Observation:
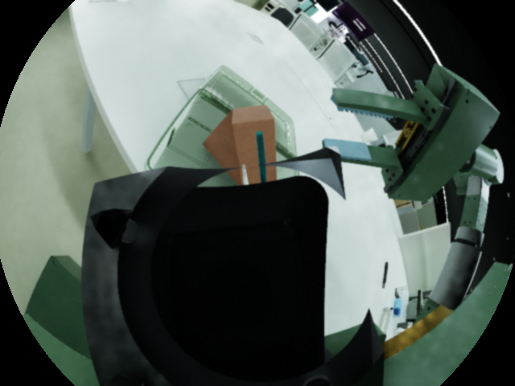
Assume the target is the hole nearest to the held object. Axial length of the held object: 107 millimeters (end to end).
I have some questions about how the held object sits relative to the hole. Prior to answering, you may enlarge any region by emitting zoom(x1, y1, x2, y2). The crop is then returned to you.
zoom(190, 90, 310, 210)
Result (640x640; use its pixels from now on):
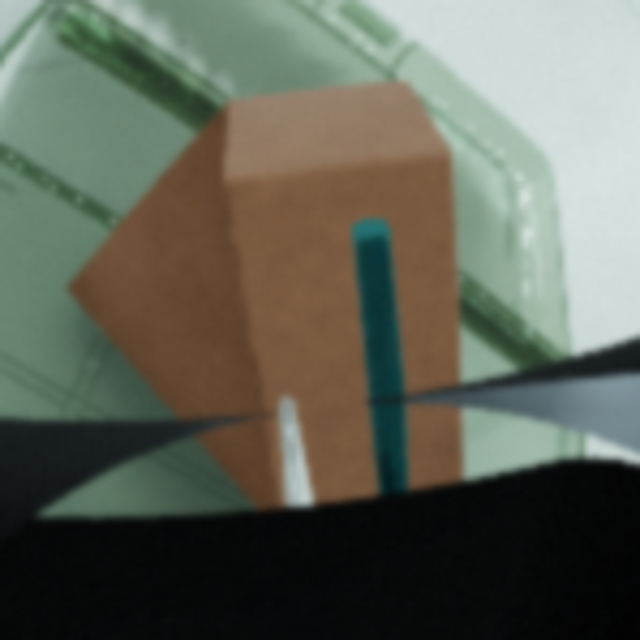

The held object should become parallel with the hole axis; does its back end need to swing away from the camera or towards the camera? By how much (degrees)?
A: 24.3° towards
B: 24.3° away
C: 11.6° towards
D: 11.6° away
A

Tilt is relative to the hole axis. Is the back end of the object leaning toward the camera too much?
No

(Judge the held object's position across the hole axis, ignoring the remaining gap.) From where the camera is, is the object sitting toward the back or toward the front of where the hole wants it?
back

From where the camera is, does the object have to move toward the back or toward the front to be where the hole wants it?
front

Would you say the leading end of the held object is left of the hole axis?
yes

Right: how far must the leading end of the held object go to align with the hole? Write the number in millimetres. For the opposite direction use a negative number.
14.7
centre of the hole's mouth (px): (386, 395)
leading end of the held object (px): (303, 490)
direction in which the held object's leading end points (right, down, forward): [-0.13, -0.90, 0.41]
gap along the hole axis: 14.3 mm
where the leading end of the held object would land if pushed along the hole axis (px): (298, 436)
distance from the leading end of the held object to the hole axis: 15.5 mm
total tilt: 24.4°
